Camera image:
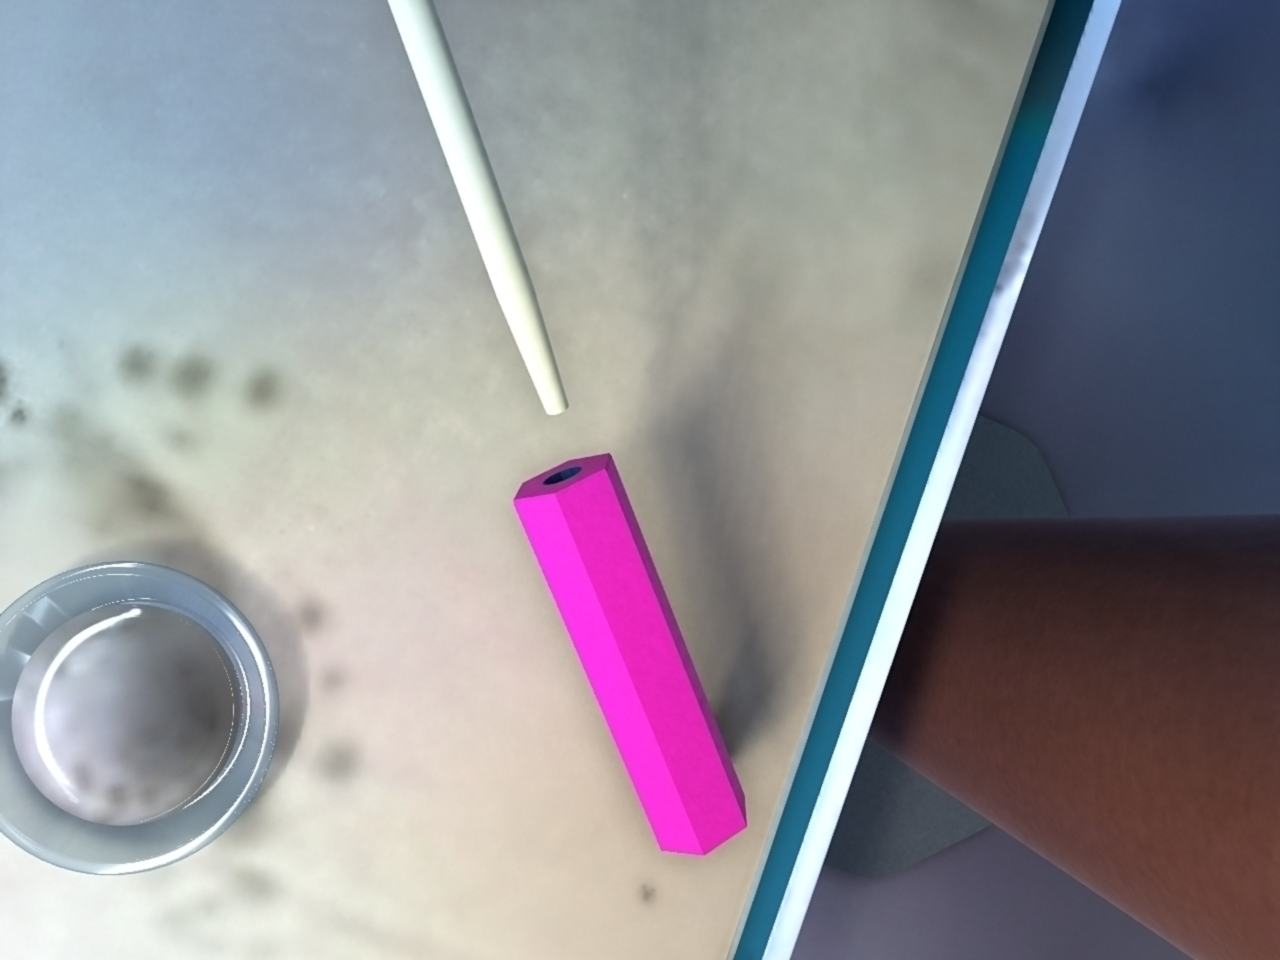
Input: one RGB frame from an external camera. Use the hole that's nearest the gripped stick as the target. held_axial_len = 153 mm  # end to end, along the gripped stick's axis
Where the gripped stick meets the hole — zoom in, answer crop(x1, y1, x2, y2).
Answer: crop(400, 260, 670, 530)
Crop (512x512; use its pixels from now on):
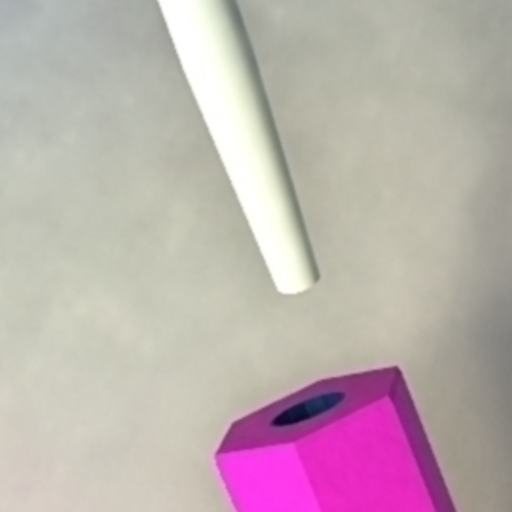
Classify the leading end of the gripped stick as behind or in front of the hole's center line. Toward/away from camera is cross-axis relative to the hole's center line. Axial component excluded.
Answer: in front
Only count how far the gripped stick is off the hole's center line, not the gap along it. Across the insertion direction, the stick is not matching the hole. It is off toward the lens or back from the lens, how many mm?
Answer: Toward the lens, 2.0 mm.
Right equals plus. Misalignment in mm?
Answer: 2.9 mm
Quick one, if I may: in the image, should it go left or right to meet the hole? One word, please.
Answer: left
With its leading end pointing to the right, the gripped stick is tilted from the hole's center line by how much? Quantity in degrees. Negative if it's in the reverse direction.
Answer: -2
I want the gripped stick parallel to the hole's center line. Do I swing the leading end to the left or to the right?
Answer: right
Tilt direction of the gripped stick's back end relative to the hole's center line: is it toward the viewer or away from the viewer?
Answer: toward
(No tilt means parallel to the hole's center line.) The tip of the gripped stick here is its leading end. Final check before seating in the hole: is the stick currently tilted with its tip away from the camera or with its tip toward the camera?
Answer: It is tilted with its tip 15° away from the camera.
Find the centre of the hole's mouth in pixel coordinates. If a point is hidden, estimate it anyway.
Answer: [307, 409]
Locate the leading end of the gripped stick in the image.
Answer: [300, 286]
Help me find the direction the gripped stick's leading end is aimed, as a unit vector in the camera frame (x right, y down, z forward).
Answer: [0.27, 0.82, 0.50]
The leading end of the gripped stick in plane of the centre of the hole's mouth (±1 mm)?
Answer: no
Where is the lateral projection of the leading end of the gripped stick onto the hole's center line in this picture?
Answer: [261, 297]
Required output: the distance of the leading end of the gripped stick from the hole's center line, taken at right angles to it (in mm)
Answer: 3.5 mm
